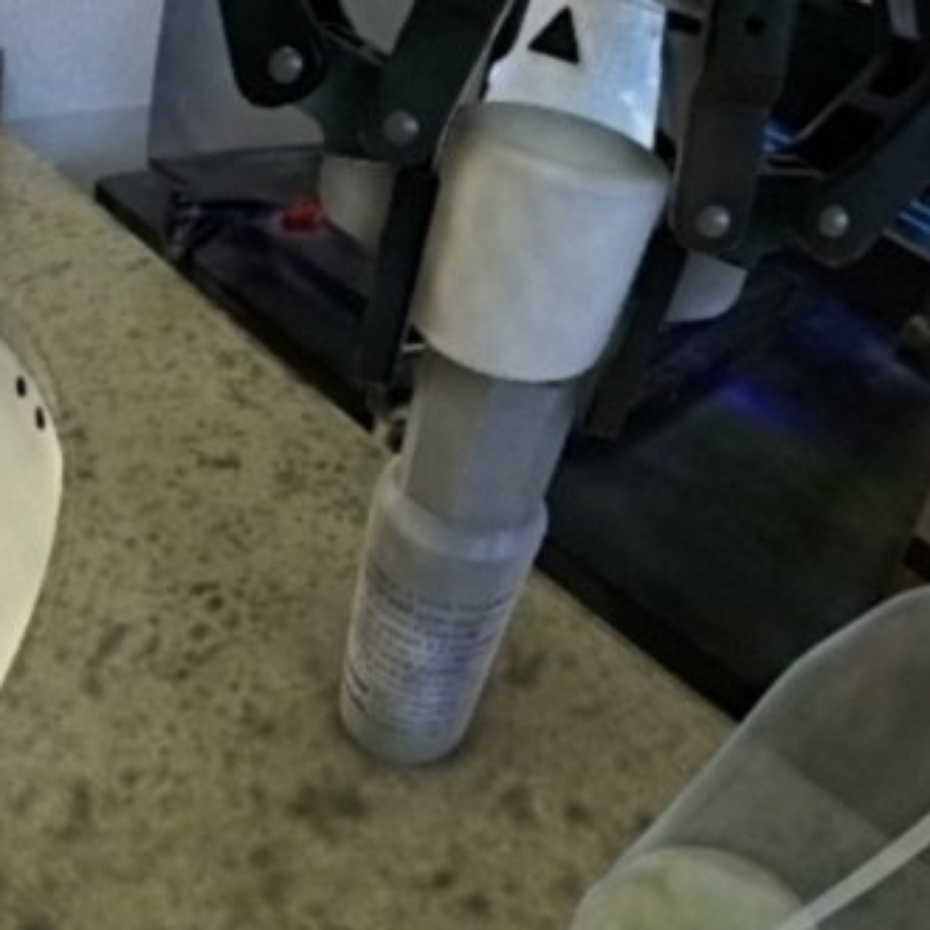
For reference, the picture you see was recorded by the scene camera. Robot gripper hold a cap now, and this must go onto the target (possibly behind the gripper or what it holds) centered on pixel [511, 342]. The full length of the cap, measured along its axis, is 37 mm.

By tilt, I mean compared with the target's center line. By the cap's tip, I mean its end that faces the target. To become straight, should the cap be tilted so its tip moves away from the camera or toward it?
It should be tilted so its tip moves toward the camera.
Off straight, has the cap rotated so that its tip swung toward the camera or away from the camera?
Away from the camera
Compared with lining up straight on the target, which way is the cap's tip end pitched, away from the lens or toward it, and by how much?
Away from the lens, 8°
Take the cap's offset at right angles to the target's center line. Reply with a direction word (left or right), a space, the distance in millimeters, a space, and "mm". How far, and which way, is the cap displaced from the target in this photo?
left 2 mm
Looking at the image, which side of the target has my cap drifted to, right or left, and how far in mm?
Left, 2 mm
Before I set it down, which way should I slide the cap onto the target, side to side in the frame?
Right
